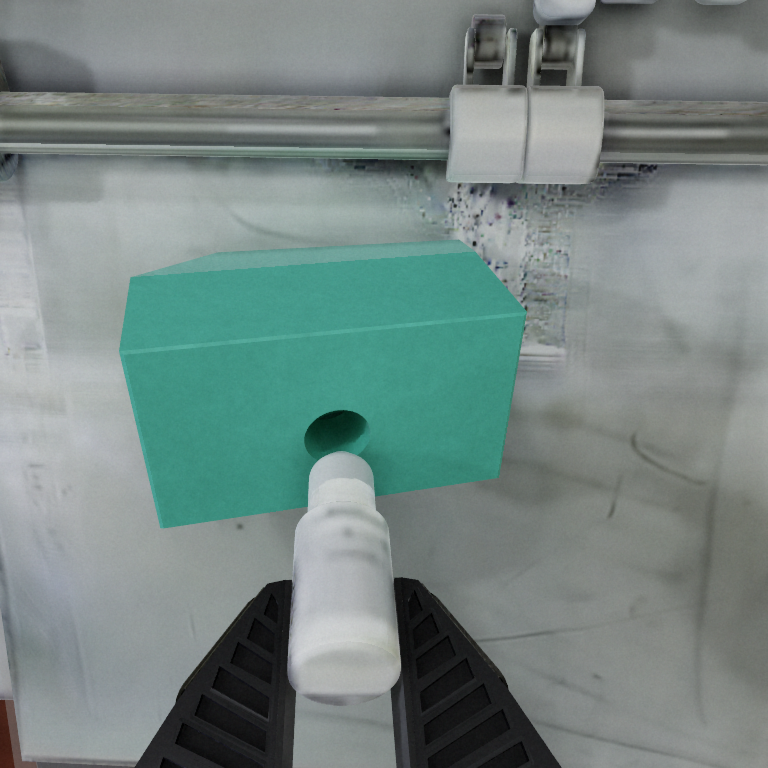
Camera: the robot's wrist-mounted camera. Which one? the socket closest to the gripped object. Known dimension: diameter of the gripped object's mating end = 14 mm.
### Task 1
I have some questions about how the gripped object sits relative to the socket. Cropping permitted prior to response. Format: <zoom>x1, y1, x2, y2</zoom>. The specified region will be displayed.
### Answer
<zoom>210, 400, 510, 700</zoom>
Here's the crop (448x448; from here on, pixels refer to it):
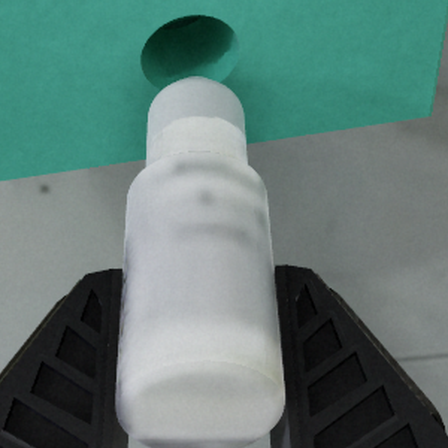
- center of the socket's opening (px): (190,55)
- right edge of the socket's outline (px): (238,41)
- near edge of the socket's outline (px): (179,17)
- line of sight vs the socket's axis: 40 deg
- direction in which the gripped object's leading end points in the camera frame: [-0.06, -0.58, 0.81]
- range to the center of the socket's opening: 15.1 cm
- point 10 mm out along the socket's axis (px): (203,99)
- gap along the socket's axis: 3.0 mm
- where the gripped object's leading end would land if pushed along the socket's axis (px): (192,78)

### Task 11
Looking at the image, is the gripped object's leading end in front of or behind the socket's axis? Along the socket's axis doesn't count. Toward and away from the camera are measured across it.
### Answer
behind

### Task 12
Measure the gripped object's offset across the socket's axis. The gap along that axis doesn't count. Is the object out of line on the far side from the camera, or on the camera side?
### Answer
On the far side from the camera, 4.4 mm.
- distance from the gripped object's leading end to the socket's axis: 4.5 mm
